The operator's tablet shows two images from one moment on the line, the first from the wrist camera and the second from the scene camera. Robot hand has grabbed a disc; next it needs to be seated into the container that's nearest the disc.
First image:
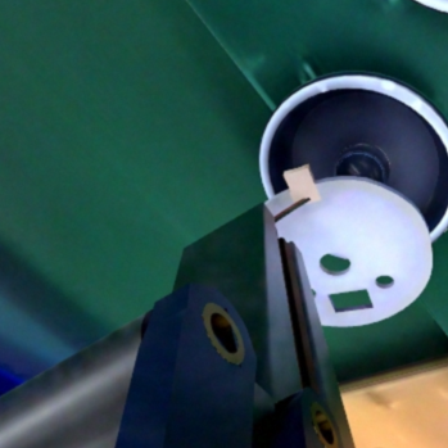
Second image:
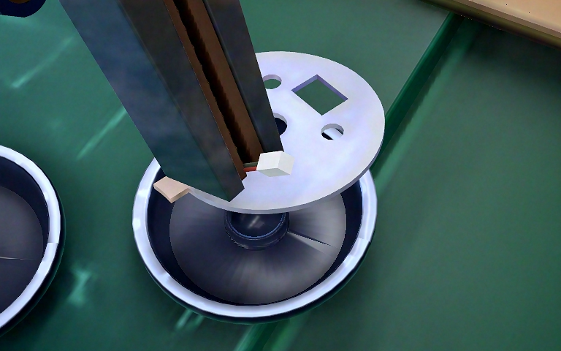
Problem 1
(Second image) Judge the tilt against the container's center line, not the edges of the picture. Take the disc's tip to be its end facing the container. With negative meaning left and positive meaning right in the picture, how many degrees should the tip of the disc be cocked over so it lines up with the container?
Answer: 2.1°

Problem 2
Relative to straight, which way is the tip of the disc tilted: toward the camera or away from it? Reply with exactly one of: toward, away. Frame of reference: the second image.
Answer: toward

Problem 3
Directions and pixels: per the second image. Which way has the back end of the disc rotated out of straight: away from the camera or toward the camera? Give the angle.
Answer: Away from the camera, 8.9°

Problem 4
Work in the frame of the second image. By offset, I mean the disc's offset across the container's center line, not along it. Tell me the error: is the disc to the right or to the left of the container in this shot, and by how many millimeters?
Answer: To the right, 6 millimeters

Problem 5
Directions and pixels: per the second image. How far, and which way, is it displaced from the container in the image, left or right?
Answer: 6 mm right
